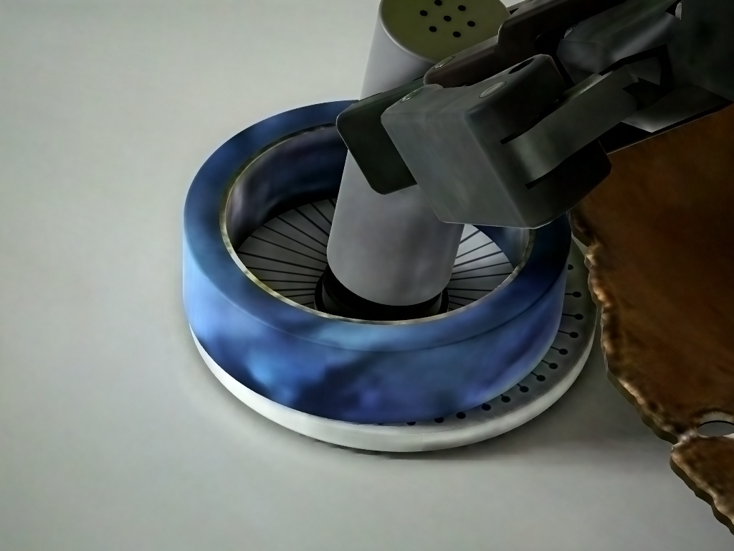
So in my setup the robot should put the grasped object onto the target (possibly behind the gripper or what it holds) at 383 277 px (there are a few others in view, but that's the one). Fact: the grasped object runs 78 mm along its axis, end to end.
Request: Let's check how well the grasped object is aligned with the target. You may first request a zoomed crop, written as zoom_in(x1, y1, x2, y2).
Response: zoom_in(180, 0, 630, 450)
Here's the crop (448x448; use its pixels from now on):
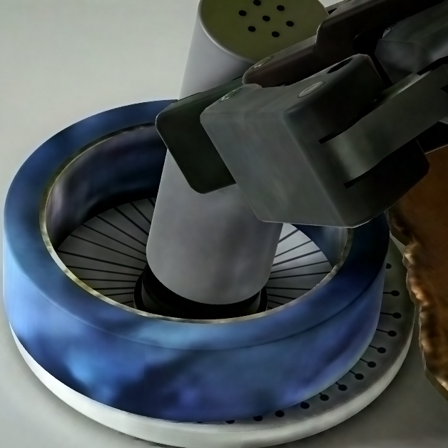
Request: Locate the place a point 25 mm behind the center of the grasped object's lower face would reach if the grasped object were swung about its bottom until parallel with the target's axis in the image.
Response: (214, 180)
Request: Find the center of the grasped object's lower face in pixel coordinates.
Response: (208, 258)
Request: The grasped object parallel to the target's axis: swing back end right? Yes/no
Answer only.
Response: no
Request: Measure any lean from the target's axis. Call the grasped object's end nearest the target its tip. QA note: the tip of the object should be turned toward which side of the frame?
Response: Right
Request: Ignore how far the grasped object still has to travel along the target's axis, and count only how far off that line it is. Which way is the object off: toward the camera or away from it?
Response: Away from the camera, 3.5 mm.
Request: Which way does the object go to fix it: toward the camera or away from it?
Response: Toward the camera, 3.5 mm.
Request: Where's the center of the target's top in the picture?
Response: (202, 276)
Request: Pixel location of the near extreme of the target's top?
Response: (199, 317)
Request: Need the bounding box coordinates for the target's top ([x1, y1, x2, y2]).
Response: [142, 237, 261, 316]
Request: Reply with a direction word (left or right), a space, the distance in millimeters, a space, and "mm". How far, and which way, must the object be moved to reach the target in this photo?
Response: left 1.3 mm
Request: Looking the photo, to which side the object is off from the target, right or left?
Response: Right
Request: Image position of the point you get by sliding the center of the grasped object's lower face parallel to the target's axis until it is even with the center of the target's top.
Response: (208, 267)
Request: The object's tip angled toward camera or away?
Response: away
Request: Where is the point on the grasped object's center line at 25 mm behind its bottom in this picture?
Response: (226, 186)
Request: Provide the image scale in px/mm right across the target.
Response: 4.0
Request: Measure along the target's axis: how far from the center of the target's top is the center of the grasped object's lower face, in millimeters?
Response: 3.2 mm
